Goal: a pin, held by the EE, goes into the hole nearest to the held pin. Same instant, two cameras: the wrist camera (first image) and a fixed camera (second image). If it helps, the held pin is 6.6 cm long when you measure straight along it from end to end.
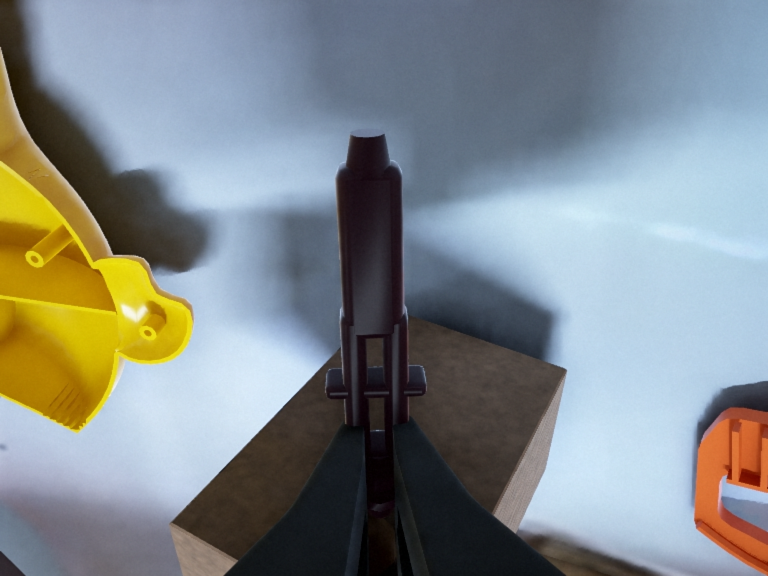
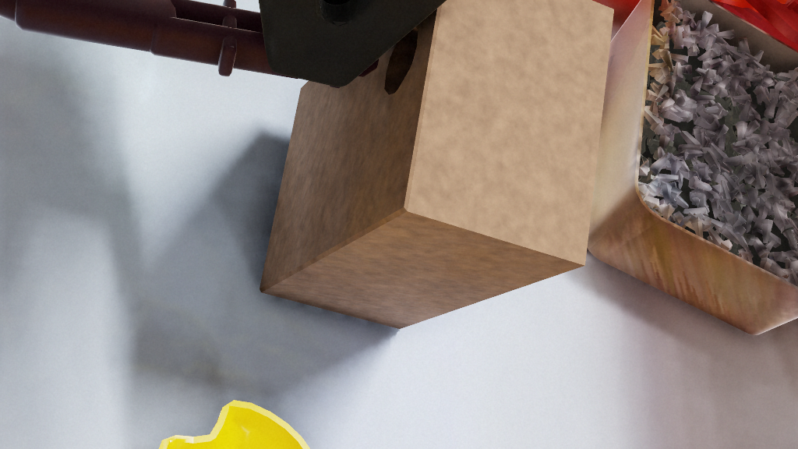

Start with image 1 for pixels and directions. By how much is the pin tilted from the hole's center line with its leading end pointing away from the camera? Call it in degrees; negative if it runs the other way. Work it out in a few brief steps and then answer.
Leading end at (380, 513)
50 mm back along its center line: (371, 245)
If it were straight, that would be at (382, 274)
The difference has a component of 33.8 px further from the camera
At about 3.89 px/mm, that's 33.8 / 3.89 = 8.7 mm
Its tail end leans asin(8.7 / 50) = 10° that way, so its leading end points nearer to the camera
=> -10
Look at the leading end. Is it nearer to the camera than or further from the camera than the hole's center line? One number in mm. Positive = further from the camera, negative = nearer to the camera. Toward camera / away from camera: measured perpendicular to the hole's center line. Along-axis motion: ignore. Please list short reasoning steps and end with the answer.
Image 1: leading end at (380, 513), hole at (361, 544)
Image 2: leading end at (376, 62), hole at (400, 59)
Let g be the gap along the axis, d the offset away from image 1's camera, and s the offset to the right in image 1
s ≈ 3.2 mm
In image 1 it looks 4.8 mm out along the axis: 0.57 g + 0.82 d - 0.02 s = 4.8
In image 2 it looks 3.9 mm out along the axis: 0.95 g + 0.16 d + 0.27 s = 3.9
Solving: g = 2.5 mm, d = 4.2 mm
=> 4.2
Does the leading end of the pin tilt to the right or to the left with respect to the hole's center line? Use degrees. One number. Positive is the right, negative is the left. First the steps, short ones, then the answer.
Leading end at (380, 513)
50 mm back along its center line: (371, 245)
If it were straight, that would be at (382, 274)
The difference has a component of 11.1 px to the left
At about 7.29 px/mm, that's 11.1 / 7.29 = 1.5 mm
Its tail end leans asin(1.5 / 50) = 2° that way, so its leading end points to the right
=> 2
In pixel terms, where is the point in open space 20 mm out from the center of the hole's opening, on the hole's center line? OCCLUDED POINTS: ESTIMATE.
(360, 465)
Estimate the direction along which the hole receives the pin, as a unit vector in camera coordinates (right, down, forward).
[-0.01, 0.82, 0.57]
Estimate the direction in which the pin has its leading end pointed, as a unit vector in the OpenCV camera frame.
[0.02, 0.91, 0.42]
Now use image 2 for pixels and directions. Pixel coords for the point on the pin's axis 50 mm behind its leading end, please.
(91, 13)
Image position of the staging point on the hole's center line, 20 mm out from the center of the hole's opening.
(295, 22)
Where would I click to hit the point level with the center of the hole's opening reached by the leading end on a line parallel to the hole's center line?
(389, 66)
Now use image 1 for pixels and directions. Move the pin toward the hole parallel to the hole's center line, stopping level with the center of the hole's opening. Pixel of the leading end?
(380, 522)
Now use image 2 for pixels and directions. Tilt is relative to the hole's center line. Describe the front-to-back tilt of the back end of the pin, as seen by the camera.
Leaning away from the camera
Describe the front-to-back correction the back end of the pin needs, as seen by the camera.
Leaning toward the camera
